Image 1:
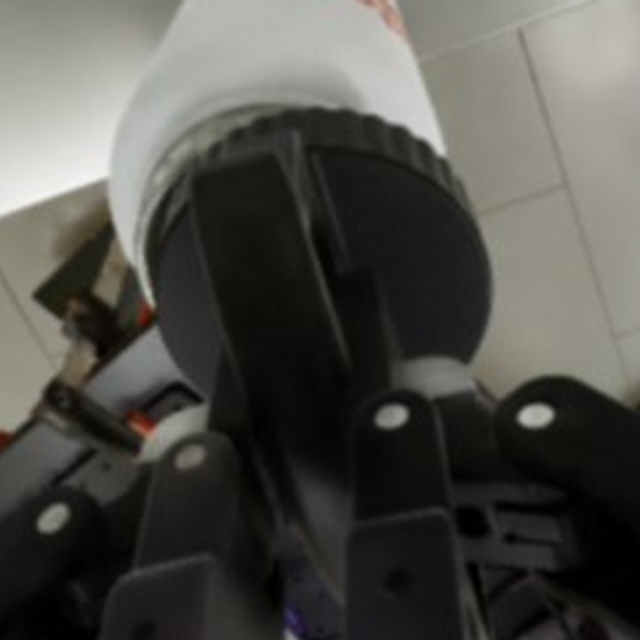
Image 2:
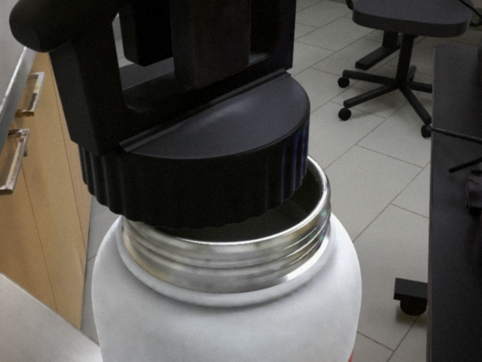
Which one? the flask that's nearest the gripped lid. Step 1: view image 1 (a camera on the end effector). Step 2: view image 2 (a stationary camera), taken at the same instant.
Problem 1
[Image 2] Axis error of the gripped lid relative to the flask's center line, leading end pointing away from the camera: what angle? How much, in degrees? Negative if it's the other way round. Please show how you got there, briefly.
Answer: Leading end at [195, 161]
20 mm back along its center line: [193, 103]
If it were straight, that would be at [192, 103]
The difference has a component of 0.8 px nearer to the camera
At about 1.49 px/mm, that's 0.8 / 1.49 = 0.5 mm
Its rear end leans asin(0.5 / 20) = 1° that way, so its leading end points further from the camera
Answer: 1

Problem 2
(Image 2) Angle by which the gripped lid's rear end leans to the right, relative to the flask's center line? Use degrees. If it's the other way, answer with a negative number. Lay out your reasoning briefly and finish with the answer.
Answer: Leading end at [195, 161]
20 mm back along its center line: [193, 103]
If it were straight, that would be at [192, 103]
The difference has a component of 0.9 px to the right
At about 3.45 px/mm, that's 0.9 / 3.45 = 0.3 mm
Its rear end leans asin(0.3 / 20) = 1° that way, so its leading end points to the left
Answer: 1

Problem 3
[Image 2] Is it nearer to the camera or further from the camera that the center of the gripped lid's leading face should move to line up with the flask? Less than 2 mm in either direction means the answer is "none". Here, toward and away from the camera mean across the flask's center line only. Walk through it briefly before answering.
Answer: Image 2: leading end at [195, 161], flask at [226, 179]
Image 1: leading end at [320, 248], flask at [271, 261]
Let g be the gap along the axis, d the offset away from image 2's camera, and s the offset to the right in image 2
s ≈ -9.1 mm
In image 2 it looks 5.7 mm out along the axis: 0.84 g + 0.55 d + 0.02 s = 5.7
In image 1 it looks 10.7 mm across the axis (right is positive): 0.92 d - 0.38 s = 10.7
Solving: g = 1.8 mm, d = 7.9 mm
Answer: Nearer

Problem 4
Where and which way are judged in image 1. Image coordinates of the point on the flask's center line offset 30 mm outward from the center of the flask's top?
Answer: [264, 340]

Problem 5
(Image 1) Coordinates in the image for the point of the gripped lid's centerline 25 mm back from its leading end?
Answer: [318, 312]

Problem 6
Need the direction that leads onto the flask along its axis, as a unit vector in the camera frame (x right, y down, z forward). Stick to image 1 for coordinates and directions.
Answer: [0.02, -0.38, 0.92]

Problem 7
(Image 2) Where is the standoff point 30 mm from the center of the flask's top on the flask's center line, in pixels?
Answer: [224, 87]

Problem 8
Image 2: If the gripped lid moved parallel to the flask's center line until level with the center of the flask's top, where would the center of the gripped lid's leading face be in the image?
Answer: [195, 167]

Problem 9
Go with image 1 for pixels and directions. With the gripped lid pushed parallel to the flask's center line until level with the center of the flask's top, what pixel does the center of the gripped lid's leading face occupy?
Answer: [320, 244]

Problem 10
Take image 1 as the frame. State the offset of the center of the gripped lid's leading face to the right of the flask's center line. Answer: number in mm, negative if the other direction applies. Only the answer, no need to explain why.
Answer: 10.9
